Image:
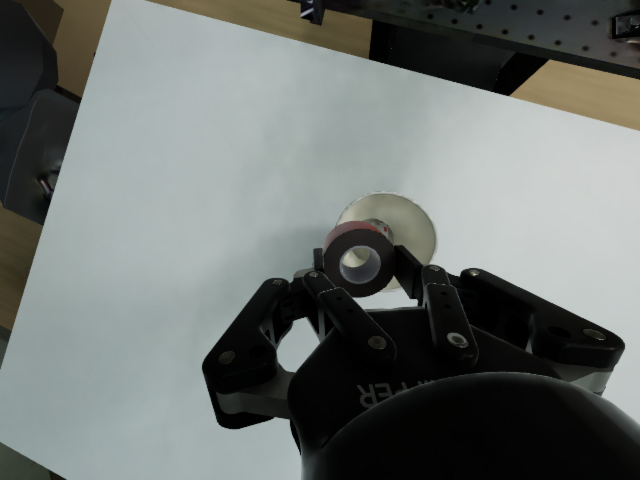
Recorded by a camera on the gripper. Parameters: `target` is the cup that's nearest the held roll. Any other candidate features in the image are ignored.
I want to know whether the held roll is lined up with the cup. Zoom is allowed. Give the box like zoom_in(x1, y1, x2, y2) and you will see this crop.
zoom_in(200, 100, 510, 410)
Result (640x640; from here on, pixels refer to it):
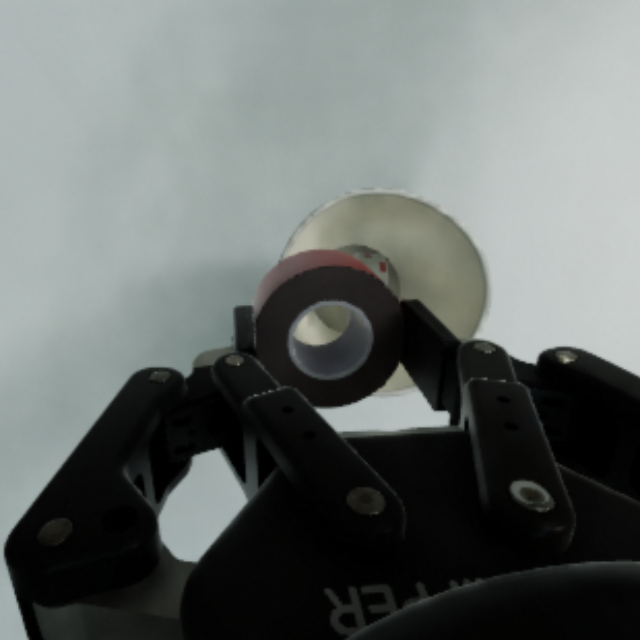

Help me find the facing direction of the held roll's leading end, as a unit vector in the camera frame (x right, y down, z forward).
[-0.03, -0.30, 0.95]

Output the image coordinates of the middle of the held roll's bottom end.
[318, 315]

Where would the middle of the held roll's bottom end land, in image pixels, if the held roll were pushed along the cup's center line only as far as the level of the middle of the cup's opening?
[317, 313]

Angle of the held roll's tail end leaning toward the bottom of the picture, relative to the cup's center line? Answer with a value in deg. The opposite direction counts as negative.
17

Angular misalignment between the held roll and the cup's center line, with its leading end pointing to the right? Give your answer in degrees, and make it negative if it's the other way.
-9

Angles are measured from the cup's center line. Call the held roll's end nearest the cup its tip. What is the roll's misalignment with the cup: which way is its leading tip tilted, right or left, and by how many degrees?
Left, 9 degrees

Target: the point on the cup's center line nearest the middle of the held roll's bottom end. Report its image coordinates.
[387, 292]

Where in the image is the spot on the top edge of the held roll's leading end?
[322, 248]

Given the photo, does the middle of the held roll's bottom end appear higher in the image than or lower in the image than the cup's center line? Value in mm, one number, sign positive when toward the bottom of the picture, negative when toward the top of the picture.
9.2

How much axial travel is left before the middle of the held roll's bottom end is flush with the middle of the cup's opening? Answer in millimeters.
Can't tell exactly from nearly end-on: about 1 to 24 mm. A side view would settle it.

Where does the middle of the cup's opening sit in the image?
[380, 291]

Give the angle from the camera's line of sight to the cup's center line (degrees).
8°
